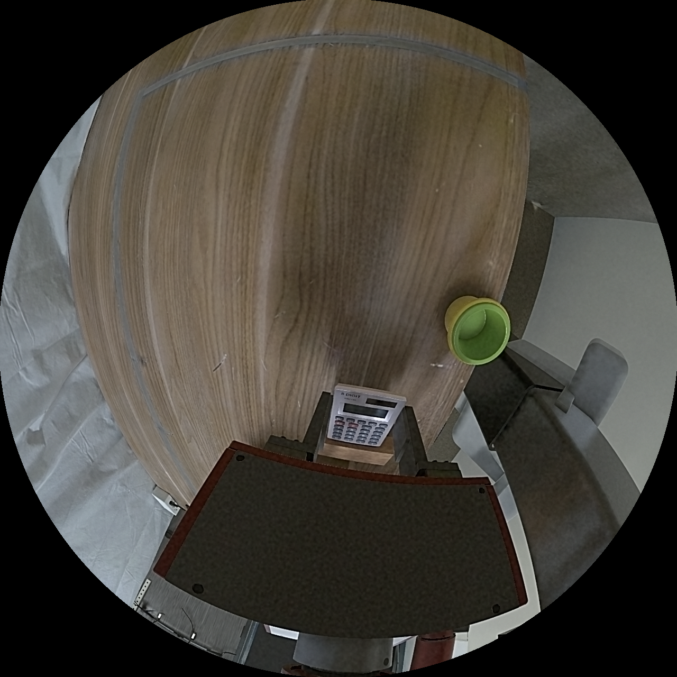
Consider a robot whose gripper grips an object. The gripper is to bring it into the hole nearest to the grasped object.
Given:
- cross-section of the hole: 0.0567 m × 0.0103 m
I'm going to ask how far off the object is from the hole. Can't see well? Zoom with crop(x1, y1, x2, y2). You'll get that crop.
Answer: crop(310, 370, 430, 490)
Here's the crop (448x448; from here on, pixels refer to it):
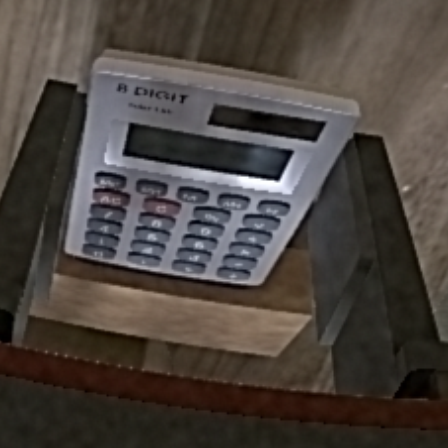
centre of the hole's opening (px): (164, 261)
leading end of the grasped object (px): (163, 263)
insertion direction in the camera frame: [-0.07, 0.72, 0.69]
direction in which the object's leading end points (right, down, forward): [-0.10, 0.75, 0.65]
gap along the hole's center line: 8.2 mm
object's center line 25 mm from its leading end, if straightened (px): (175, 228)
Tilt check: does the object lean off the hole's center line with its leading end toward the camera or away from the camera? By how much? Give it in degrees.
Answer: 4° toward
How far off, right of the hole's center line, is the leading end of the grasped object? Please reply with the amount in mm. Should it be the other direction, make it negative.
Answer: -0.1
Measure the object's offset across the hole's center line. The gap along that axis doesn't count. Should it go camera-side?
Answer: No.
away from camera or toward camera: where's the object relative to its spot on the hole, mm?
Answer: toward camera, 4.2 mm
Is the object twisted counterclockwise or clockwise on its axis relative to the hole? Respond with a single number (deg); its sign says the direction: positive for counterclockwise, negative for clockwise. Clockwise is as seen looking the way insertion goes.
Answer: 1
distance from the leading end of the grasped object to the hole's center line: 4.2 mm
